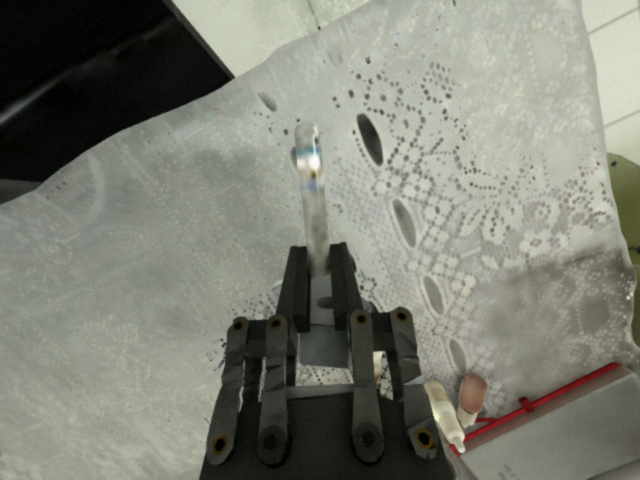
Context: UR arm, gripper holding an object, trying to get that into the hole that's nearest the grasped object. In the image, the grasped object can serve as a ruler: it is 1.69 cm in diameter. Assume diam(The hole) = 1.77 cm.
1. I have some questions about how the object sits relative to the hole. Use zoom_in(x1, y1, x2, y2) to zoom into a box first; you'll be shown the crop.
zoom_in(210, 160, 370, 320)
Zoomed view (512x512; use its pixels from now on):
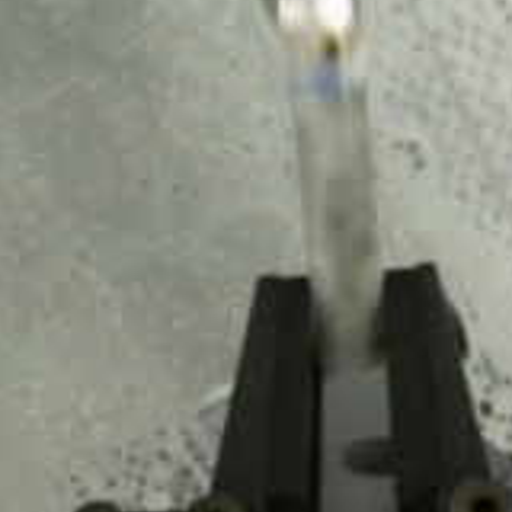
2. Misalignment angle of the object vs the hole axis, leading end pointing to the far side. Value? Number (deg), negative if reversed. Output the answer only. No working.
4
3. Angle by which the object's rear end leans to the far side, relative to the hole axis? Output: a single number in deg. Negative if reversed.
-4
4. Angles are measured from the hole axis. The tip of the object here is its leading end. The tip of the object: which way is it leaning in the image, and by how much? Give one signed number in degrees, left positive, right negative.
-4°
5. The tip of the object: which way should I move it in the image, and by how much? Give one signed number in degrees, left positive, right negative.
4°
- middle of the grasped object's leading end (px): (354, 355)
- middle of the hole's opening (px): (378, 455)
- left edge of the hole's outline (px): (340, 455)
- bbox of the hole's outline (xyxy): [340, 436, 415, 476]
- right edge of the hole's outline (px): (415, 455)
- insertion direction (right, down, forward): [0.01, 0.96, 0.27]
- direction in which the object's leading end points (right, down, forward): [0.09, 0.94, 0.33]
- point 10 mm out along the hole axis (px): (377, 417)
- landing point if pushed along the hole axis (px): (355, 451)
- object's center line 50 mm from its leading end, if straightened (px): (351, 137)
